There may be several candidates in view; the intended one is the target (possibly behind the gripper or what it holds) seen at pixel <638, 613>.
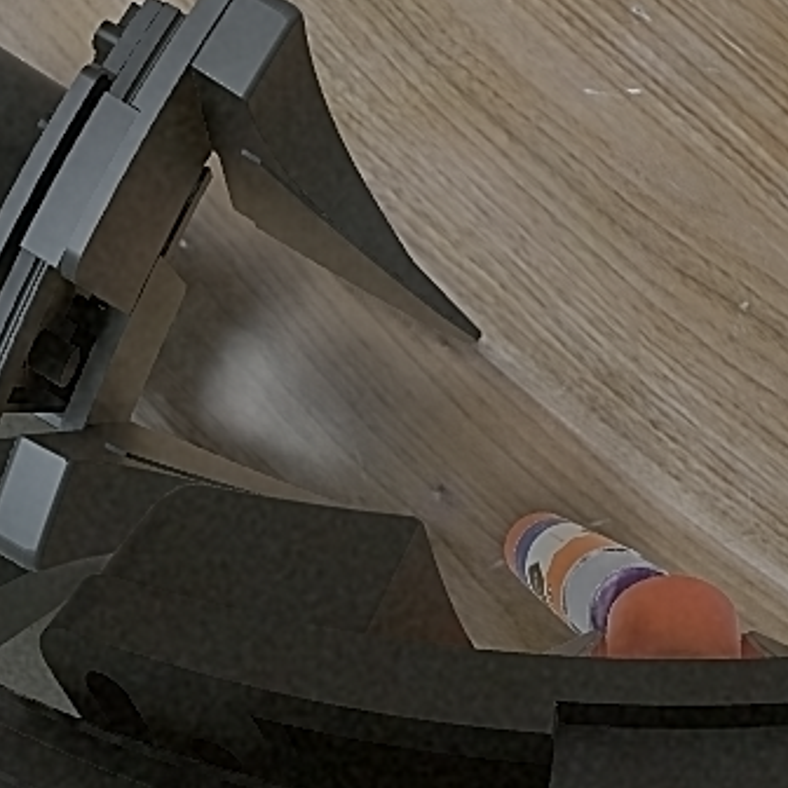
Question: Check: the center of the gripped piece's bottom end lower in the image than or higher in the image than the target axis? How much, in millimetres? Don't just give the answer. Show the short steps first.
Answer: Leading end at (672, 625), target at (638, 613)
Gap along the axis ≈ 21.5 mm
Pushed straight on, it lands at (637, 604)
Its miss has a component of 8.6 px up in the image
Scale that way ≈ 3.98 px/mm
Offset = 8.6 / 3.98 = 2.2 mm
Final answer: 2.2 mm higher
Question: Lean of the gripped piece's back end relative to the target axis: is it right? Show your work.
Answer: Leading end at (672, 625)
10 mm back along its center line: (673, 654)
If it were straight, that would be at (692, 636)
The difference has a component of 16.3 px left
At about 4.72 px/mm, that's 16.3 / 4.72 = 3.5 mm
Its back end leans asin(3.5 / 10) = 20° that way, so its leading end points right
Final answer: no
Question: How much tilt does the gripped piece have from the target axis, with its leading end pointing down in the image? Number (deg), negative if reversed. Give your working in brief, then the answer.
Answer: Leading end at (672, 625)
10 mm back along its center line: (673, 654)
If it were straight, that would be at (692, 636)
The difference has a component of 17.5 px down in the image
At about 4.58 px/mm, that's 17.5 / 4.58 = 3.8 mm
Its back end leans asin(3.8 / 10) = 22° that way, so its leading end points up in the image
Final answer: -22
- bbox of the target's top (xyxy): [587, 563, 687, 661]
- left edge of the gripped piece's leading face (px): (607, 617)
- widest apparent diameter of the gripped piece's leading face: 131 px
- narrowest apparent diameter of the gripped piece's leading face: 98 px
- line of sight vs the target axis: 24 degrees
